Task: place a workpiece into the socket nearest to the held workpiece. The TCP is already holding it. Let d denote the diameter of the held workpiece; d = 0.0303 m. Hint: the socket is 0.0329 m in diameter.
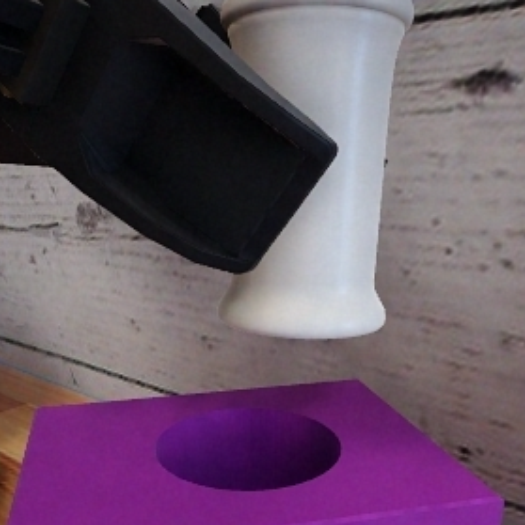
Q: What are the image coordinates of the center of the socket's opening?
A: [247, 443]
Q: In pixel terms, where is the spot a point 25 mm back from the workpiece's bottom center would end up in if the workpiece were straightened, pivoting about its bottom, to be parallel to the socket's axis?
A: [302, 177]
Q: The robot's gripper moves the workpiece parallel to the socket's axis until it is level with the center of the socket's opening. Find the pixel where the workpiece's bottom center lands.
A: [297, 419]
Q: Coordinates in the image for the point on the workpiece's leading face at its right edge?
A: [383, 324]
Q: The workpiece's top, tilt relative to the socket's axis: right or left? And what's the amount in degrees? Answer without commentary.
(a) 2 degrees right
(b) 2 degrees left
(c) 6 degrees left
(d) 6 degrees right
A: a
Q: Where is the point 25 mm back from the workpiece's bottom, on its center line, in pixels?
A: [307, 177]
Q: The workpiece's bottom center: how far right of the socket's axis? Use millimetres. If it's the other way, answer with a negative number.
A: 9
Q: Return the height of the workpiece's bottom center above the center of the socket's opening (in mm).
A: 20
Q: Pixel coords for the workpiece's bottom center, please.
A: [299, 321]
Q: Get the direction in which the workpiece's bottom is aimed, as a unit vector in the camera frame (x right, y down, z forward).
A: [-0.02, 0.96, 0.29]
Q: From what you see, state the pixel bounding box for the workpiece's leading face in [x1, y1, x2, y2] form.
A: [216, 306, 384, 341]
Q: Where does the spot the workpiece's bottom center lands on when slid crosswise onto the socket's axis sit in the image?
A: [247, 337]
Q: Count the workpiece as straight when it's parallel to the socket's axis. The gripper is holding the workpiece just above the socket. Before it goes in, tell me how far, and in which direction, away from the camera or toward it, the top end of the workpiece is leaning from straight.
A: 3 degrees, away from the camera
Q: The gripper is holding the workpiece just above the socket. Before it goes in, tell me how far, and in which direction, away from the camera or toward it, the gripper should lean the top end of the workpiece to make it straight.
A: 3 degrees, toward the camera
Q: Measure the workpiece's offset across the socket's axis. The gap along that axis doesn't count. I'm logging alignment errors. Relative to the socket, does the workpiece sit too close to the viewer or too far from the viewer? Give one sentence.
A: It sits too far from the viewer.
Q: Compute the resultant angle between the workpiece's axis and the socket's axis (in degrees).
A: 3
